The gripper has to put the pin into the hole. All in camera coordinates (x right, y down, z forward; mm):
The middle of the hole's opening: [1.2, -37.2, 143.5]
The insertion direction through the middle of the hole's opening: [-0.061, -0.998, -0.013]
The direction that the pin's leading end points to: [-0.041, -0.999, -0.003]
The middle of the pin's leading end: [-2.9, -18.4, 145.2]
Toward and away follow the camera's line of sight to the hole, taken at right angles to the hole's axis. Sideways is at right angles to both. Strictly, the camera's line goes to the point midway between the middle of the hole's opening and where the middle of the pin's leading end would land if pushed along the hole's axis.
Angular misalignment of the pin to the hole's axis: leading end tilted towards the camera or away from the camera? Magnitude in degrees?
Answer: away, 1 deg
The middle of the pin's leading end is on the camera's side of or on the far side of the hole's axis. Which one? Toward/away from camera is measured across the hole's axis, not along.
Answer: far side
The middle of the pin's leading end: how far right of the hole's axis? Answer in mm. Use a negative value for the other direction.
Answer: -5.3
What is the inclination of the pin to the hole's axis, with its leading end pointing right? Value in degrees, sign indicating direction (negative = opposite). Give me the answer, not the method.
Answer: 1
